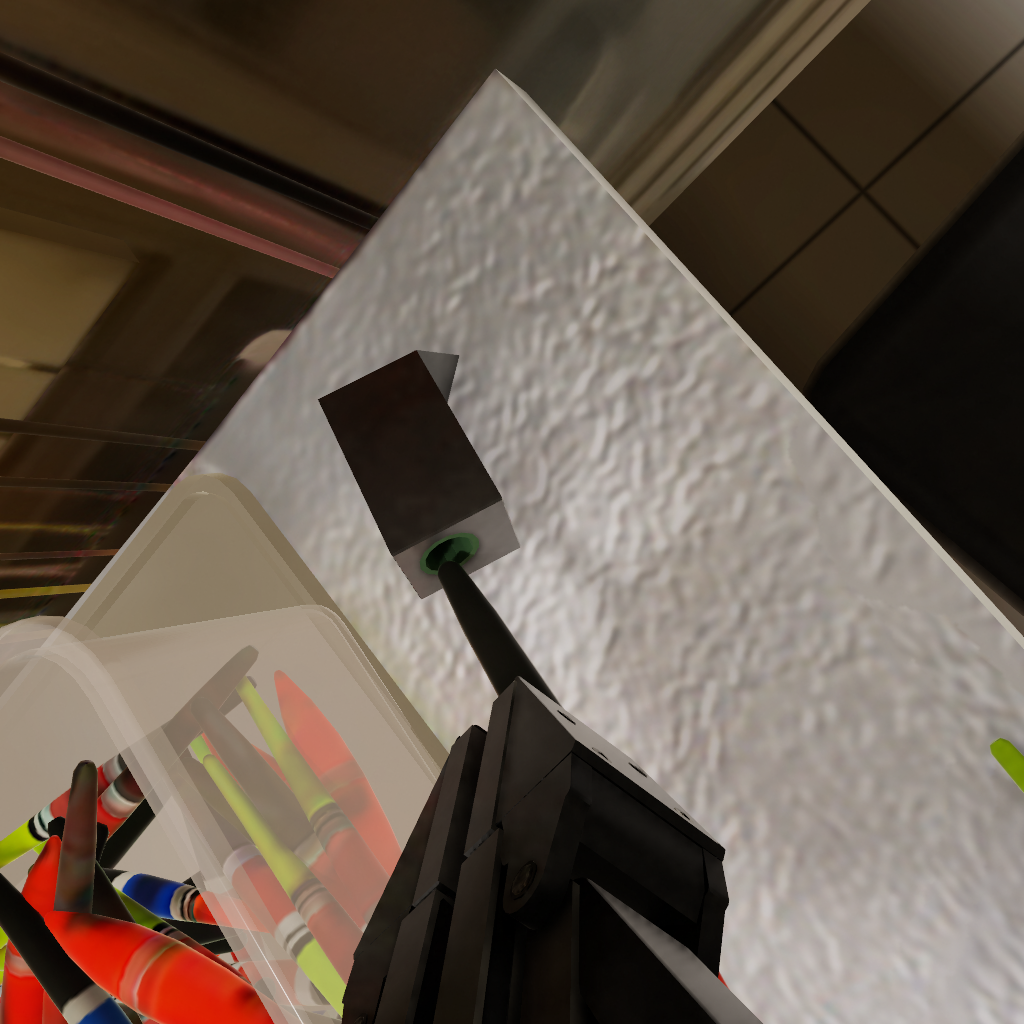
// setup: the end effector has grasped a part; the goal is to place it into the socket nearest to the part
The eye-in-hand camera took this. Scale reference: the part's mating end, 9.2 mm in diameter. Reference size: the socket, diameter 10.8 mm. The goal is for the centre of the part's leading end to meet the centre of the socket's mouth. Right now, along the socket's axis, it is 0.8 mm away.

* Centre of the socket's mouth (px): (449, 554)
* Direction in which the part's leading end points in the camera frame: [-0.49, -0.70, 0.52]
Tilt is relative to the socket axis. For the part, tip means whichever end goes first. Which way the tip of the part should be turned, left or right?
It should be turned to the right.
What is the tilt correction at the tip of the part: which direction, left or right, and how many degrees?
Right, 4.0°
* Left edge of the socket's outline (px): (426, 566)
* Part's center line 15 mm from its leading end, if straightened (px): (475, 623)
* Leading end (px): (445, 565)
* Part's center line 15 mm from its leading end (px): (479, 621)
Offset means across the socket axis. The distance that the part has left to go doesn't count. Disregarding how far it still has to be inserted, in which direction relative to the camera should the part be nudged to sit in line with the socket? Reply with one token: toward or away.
toward
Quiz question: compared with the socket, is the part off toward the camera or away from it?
Away from it
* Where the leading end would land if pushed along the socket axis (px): (444, 563)
